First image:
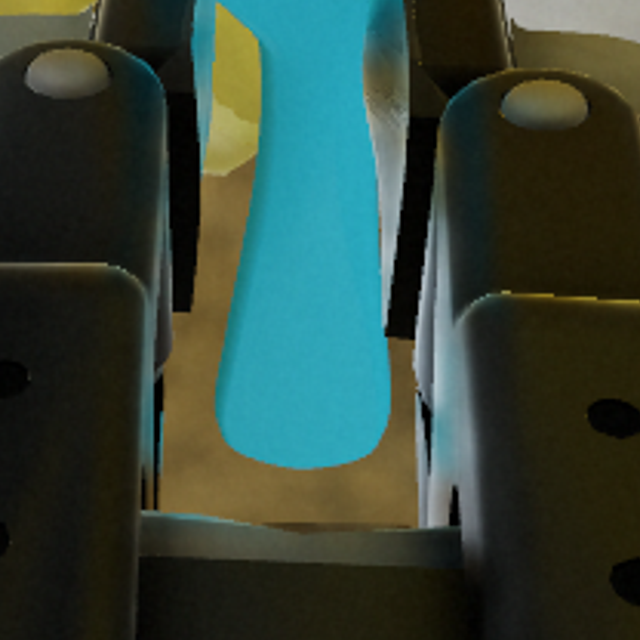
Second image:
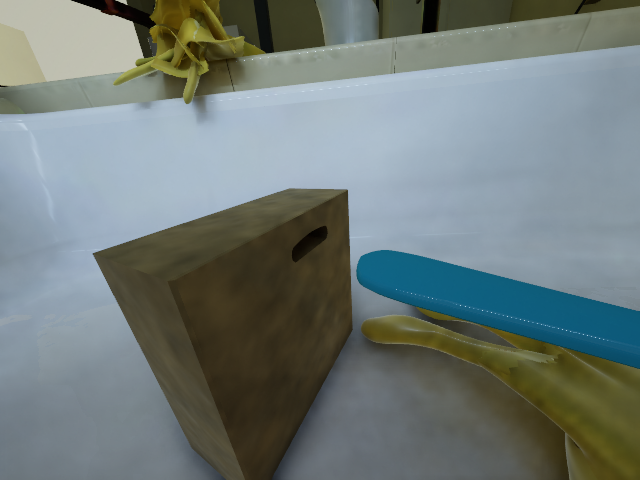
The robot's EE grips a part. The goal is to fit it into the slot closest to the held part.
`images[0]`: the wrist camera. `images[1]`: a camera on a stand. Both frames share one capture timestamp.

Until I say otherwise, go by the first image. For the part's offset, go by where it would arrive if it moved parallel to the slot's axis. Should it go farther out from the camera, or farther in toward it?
Farther in toward the camera, 7.7 mm.
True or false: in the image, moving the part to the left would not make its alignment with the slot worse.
False
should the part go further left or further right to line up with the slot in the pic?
further right
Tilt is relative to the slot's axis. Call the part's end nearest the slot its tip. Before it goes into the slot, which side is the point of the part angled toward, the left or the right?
It's angled toward the left.
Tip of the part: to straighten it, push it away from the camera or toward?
Toward
